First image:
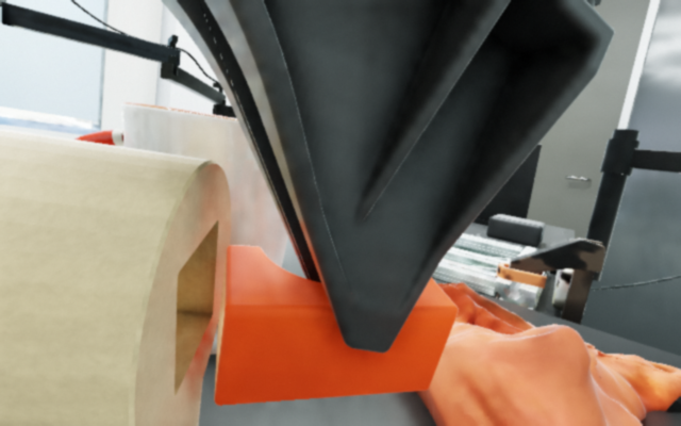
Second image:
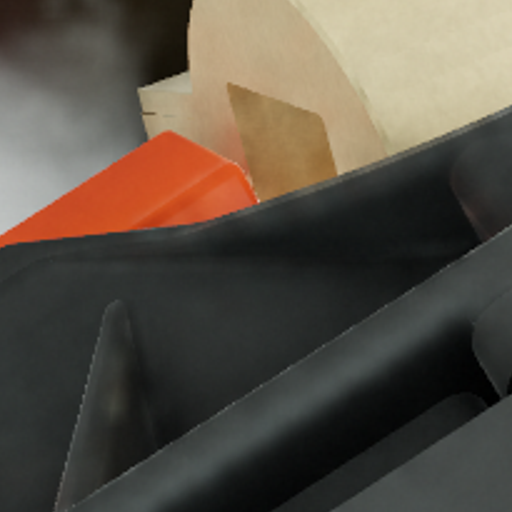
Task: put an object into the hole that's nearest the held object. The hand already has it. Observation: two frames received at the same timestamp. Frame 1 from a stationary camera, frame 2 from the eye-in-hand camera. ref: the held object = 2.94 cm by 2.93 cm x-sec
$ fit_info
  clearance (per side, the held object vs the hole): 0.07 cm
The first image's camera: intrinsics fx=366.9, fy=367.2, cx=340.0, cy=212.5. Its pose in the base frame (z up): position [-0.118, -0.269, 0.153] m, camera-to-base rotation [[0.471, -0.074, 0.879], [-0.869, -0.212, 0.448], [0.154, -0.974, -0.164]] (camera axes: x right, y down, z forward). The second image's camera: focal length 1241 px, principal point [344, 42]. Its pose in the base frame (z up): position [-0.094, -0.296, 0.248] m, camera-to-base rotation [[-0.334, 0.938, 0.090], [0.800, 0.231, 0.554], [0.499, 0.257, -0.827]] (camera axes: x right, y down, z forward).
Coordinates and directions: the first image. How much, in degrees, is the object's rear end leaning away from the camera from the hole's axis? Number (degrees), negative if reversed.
11
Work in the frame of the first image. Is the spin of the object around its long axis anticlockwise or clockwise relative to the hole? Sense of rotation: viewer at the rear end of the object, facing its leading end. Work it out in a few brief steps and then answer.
Across its leading end, its midline runs from [215, 362] to [226, 270]
Matched to the hole, that would run from [215, 364] to [226, 269]
So it's rolled about 2° anticlockwise
So: Anticlockwise
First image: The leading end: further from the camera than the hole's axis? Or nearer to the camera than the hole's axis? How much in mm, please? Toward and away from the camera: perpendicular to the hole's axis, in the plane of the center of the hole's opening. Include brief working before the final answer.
The first image: leading end at [220, 318], hole at [198, 299]
The second image: leading end at [250, 228], hole at [297, 203]
Let g be the gap along the axis, d the offset away from the first image's camera, and s the offset downward in the first image
s ≈ 4.2 mm
In the first image it looks 6.3 mm out along the axis: 0.98 g + 0.22 d = 6.3
In the second image it looks 0.7 mm across the axis (down is positive): 0.54 d - 0.84 s = 0.7
Solving: g = 4.7 mm, d = 7.8 mm
So: 7.8 mm further
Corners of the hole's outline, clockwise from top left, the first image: [218, 218], [212, 315], [174, 398], [177, 274]
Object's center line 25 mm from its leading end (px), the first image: [313, 318]
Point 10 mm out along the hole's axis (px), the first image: [240, 303]
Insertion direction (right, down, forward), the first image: [-0.98, -0.14, -0.11]
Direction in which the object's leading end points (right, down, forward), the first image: [-0.94, -0.09, -0.32]
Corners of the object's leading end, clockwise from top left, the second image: [168, 125], [239, 160], [341, 343], [259, 285]
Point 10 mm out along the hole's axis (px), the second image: [231, 231]
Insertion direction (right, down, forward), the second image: [0.85, -0.32, 0.41]
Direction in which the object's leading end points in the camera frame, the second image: [0.79, -0.51, 0.33]
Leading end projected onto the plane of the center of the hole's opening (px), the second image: [280, 216]
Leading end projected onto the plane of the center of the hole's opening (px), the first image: [202, 316]
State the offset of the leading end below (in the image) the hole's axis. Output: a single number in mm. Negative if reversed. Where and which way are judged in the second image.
0.7
